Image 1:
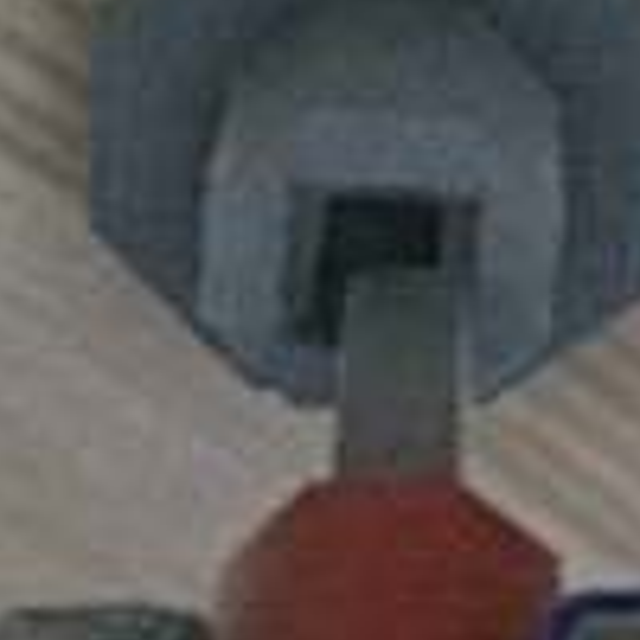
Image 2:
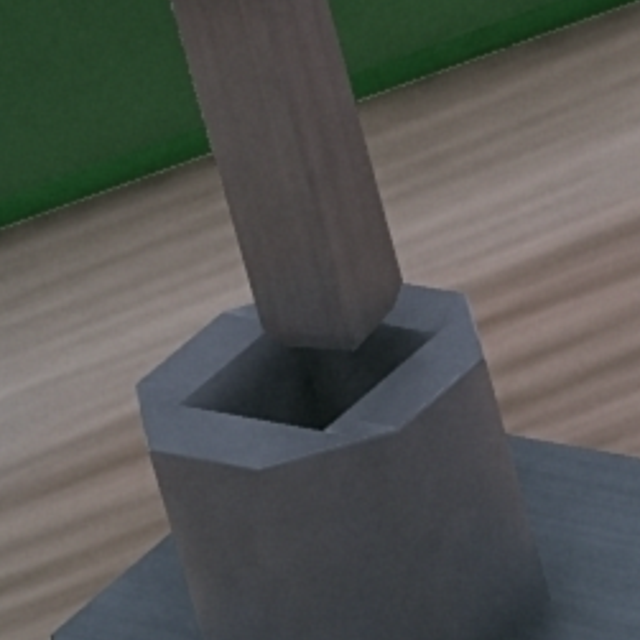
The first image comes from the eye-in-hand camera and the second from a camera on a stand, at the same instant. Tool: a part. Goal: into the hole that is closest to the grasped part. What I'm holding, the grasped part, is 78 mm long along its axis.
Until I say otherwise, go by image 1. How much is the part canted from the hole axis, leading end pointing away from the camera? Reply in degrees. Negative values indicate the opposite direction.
-0.2
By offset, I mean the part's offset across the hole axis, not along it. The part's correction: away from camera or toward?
Toward the camera.
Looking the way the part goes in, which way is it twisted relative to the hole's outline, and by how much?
Counterclockwise, 8.9°
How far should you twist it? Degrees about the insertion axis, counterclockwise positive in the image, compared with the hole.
-8.9
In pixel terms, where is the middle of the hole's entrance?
(378, 270)
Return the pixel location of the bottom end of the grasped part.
(412, 306)
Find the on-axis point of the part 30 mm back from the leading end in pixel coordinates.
(396, 566)
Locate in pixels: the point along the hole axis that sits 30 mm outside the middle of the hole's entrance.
(353, 520)
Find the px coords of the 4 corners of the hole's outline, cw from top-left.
(295, 185), (475, 200), (457, 353), (284, 338)
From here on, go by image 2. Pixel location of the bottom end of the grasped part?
(339, 328)
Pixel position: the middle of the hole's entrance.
(307, 369)
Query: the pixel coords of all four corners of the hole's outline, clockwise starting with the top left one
(189, 402), (294, 313), (426, 336), (321, 426)
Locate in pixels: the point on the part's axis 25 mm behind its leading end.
(252, 14)
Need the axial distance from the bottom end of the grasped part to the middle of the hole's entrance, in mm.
2.0 mm
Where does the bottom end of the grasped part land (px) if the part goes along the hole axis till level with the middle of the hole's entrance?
(346, 353)
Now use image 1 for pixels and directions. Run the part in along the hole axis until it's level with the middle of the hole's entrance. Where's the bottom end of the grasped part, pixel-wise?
(413, 292)
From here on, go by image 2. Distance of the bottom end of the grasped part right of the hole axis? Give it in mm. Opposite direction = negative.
2.8
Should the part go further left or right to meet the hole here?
left
